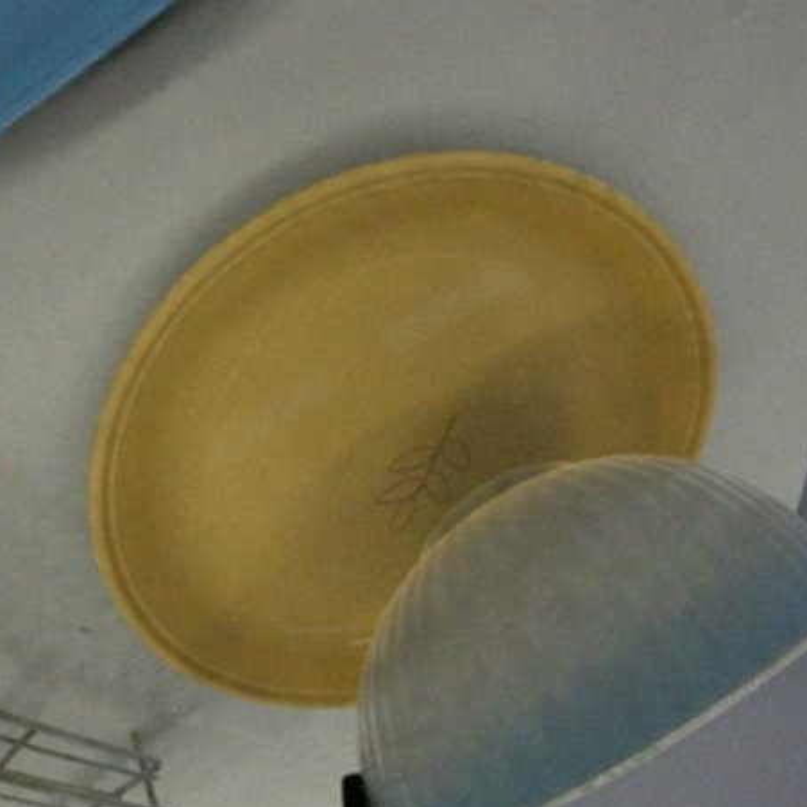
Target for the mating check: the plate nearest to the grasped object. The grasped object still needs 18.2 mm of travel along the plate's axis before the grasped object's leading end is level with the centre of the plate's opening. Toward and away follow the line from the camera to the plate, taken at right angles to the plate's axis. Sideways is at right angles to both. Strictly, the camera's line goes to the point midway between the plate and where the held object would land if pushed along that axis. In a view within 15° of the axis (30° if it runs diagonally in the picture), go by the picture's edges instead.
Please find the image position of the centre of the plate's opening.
x=455, y=520

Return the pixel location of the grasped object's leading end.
x=506, y=528

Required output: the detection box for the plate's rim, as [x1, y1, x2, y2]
[100, 171, 709, 704]

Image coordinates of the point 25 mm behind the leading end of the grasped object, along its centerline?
x=556, y=609

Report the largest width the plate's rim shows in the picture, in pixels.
645

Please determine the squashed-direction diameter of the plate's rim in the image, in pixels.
487

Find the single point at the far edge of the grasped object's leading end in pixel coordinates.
x=525, y=561

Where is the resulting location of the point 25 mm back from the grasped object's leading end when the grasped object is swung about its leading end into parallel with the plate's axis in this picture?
x=556, y=601

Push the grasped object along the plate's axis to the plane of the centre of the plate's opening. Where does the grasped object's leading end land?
x=476, y=485

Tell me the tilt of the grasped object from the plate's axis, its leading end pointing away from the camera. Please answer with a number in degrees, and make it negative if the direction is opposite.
-10.3

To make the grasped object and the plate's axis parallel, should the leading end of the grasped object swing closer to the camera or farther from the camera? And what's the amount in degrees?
10.3° farther

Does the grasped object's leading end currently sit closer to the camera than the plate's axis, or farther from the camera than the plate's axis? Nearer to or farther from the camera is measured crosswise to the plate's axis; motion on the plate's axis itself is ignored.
closer
